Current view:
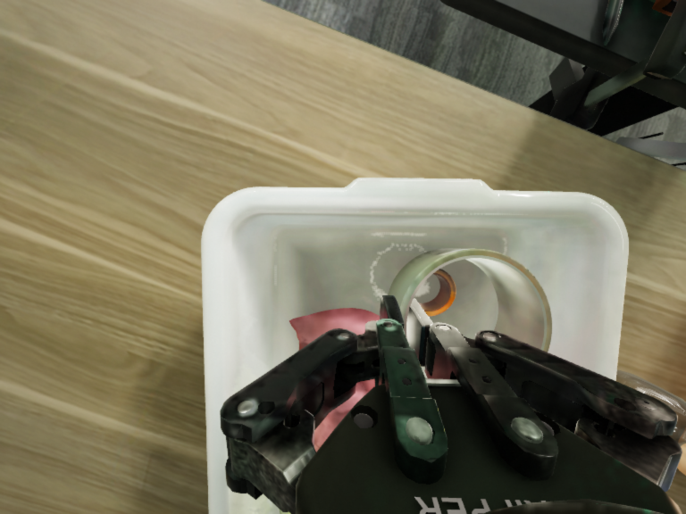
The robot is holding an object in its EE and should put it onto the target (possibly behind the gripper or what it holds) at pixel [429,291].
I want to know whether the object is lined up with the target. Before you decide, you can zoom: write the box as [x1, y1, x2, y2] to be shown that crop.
[360, 230, 540, 410]
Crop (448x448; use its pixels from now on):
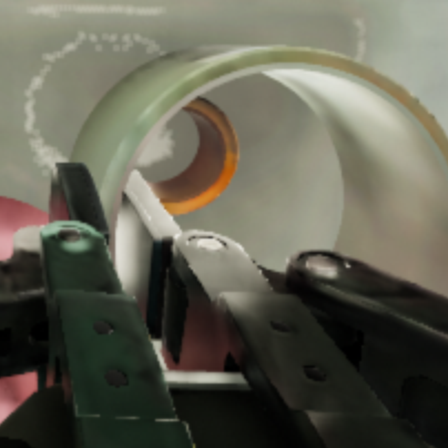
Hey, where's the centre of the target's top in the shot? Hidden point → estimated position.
(172, 153)
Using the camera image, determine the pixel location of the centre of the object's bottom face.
(211, 198)
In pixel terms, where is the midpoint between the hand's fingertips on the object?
(92, 204)
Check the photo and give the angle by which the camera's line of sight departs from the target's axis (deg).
21
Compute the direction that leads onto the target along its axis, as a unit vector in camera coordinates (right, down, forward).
[0.01, -0.09, 1.00]
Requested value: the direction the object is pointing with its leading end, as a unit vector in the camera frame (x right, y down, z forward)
[0.01, -0.04, 1.00]
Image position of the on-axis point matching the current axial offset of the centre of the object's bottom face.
(224, 190)
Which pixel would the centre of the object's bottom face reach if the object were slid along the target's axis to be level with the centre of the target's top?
(162, 159)
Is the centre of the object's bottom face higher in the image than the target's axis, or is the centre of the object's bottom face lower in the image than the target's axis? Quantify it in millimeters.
2.2 mm lower
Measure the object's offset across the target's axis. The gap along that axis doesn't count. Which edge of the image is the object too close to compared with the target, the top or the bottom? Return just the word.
bottom
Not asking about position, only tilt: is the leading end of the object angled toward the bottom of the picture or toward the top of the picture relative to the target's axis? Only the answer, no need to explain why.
Down
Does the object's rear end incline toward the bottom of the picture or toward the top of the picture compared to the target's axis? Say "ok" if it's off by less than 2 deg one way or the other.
Up
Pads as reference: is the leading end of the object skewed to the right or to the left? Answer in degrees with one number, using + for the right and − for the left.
0
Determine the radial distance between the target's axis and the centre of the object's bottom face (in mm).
4.2
